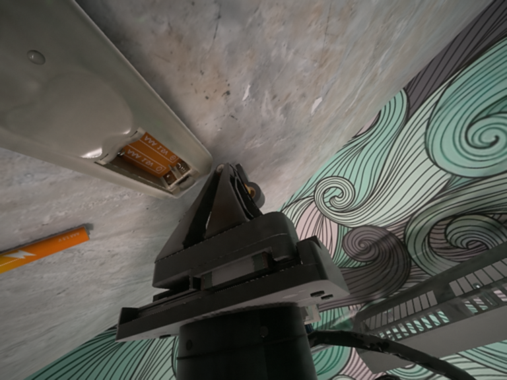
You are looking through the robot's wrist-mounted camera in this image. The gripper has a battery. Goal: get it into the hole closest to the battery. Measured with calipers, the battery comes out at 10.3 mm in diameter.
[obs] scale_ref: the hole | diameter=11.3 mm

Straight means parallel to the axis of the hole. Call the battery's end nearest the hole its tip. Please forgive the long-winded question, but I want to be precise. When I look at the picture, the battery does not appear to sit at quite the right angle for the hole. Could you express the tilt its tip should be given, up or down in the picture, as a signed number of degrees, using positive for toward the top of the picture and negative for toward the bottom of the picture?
+15°

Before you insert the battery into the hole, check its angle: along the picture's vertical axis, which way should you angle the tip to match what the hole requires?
Up

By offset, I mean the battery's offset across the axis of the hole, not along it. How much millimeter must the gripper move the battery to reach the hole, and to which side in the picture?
1.6 mm to the right

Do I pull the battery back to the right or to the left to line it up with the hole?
right

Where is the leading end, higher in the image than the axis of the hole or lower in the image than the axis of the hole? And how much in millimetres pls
lower, 1.4 mm

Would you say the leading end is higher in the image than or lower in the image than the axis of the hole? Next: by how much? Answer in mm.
lower, 1.4 mm

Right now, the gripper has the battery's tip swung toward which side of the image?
Right

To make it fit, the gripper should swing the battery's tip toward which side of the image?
Left
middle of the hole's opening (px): (249, 193)
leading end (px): (245, 192)
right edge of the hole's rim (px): (254, 192)
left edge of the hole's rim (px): (243, 193)
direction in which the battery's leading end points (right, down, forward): [0.43, 0.46, 0.78]
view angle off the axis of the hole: 18°

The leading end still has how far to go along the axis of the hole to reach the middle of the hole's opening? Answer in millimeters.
Can't tell exactly at this size: roughly 0 to 10 mm. A closer look would settle it.
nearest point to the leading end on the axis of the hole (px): (247, 191)
